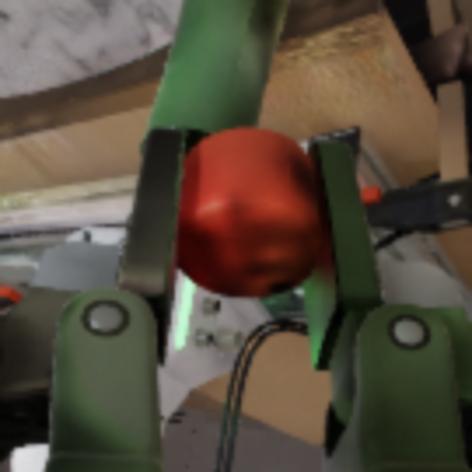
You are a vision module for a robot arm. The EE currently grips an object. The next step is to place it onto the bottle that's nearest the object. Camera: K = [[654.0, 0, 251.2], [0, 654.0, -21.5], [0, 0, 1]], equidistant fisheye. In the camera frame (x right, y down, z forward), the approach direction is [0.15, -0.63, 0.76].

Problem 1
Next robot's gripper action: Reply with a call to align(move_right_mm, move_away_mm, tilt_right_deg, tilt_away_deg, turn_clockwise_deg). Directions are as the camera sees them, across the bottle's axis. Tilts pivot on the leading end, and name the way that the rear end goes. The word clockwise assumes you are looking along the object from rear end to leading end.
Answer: align(-10.3, 3.8, -7, 16, 0)

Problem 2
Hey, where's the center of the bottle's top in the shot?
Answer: [194, 162]

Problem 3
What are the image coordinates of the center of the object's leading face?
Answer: [247, 180]

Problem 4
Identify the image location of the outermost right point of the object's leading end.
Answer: [314, 188]

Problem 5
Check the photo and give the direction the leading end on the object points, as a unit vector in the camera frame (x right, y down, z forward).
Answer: [-0.02, -0.42, 0.91]

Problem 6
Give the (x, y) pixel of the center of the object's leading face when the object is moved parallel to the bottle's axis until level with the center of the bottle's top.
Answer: [251, 163]

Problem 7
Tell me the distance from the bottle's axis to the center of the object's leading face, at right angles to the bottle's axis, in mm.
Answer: 11.0
